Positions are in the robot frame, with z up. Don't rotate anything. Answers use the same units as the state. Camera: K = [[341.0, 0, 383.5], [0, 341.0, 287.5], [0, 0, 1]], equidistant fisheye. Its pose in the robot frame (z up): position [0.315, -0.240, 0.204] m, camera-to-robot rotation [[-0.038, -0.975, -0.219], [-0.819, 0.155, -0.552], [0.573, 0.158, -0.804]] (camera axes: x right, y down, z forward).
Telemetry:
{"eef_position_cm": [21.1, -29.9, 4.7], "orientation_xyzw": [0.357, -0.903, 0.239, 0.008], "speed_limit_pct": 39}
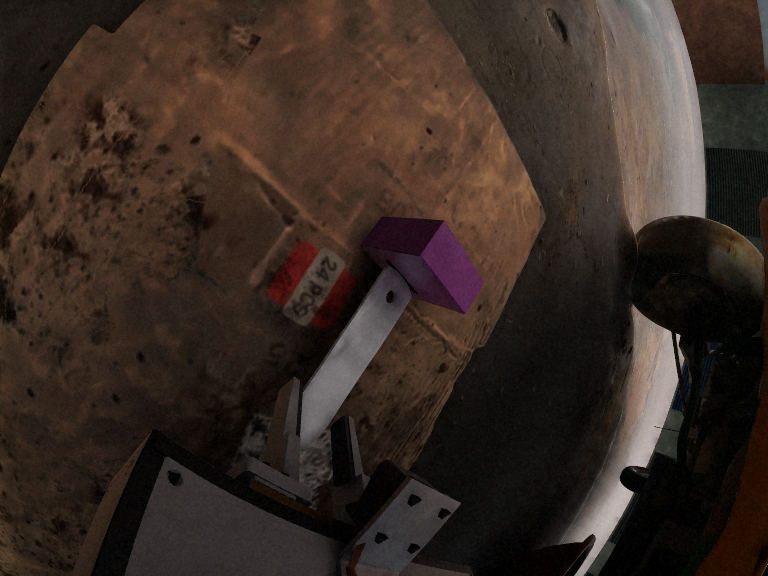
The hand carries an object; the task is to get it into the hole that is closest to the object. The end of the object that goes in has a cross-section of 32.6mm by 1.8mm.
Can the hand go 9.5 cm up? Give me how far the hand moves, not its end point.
[0.0, 0.0, 9.5]
